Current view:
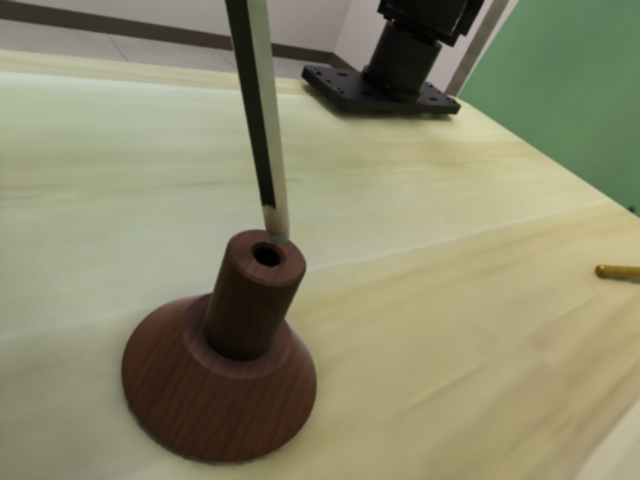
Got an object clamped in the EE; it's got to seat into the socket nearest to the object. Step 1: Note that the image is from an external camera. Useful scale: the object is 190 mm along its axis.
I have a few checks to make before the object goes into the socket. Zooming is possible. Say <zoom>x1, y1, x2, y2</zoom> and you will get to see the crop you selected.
<zoom>200, 120, 350, 270</zoom>
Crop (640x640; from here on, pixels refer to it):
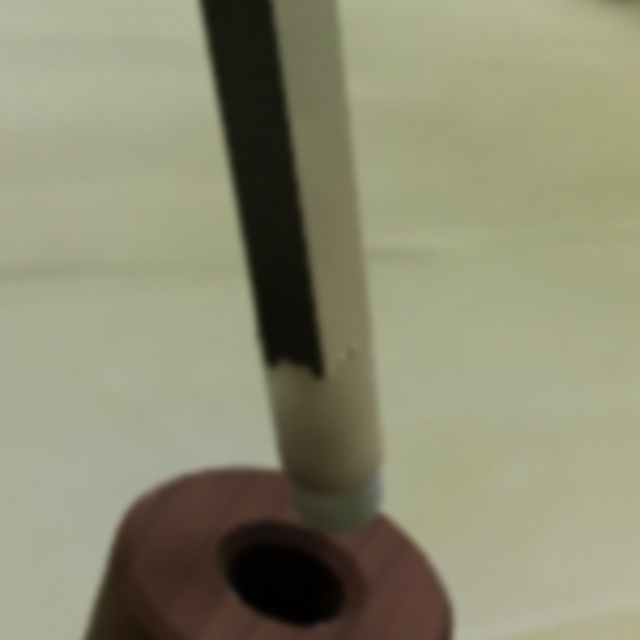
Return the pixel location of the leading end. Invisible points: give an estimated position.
x=339, y=503
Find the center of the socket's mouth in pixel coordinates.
x=291, y=572
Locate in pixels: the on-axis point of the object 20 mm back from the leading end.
x=314, y=330
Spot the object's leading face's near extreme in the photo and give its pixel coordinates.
x=330, y=541
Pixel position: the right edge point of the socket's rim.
x=357, y=597
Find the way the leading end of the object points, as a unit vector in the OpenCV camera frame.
[0.01, 0.55, 0.83]
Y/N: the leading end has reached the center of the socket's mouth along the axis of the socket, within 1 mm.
no
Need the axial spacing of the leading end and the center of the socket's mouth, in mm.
6
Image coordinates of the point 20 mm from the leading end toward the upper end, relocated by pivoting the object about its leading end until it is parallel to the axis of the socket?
x=426, y=280
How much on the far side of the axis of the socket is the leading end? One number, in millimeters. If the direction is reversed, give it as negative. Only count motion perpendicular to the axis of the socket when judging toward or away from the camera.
3
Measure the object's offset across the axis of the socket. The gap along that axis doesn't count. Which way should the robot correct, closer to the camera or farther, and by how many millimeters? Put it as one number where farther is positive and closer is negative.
-3 mm
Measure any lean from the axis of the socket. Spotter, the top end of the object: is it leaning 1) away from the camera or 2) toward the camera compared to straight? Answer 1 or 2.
2
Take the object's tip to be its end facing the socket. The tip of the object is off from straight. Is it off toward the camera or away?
away
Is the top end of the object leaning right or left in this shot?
Left.
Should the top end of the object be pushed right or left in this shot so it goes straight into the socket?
Right.
